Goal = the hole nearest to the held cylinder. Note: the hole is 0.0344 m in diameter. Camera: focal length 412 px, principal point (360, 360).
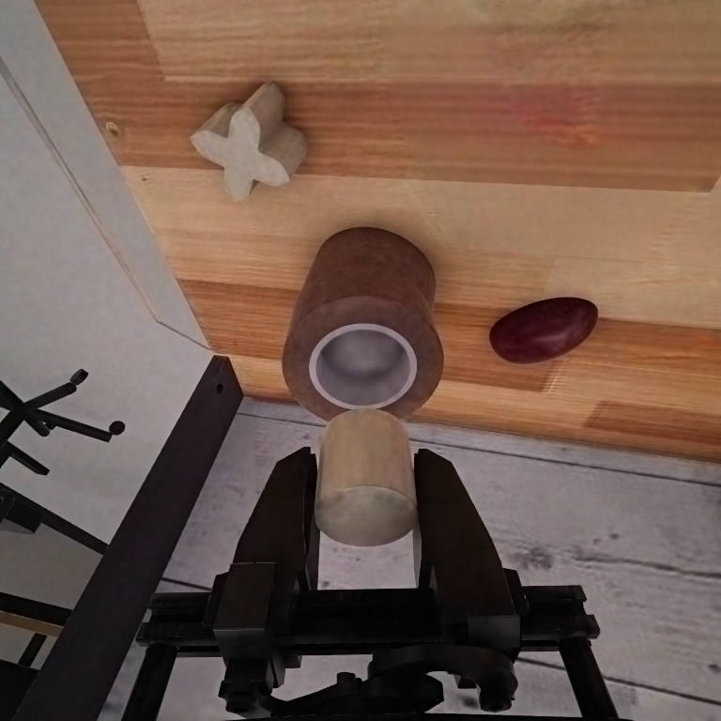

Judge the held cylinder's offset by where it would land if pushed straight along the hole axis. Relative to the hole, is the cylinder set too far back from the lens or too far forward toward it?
Too far back from the lens, 10.9 mm.
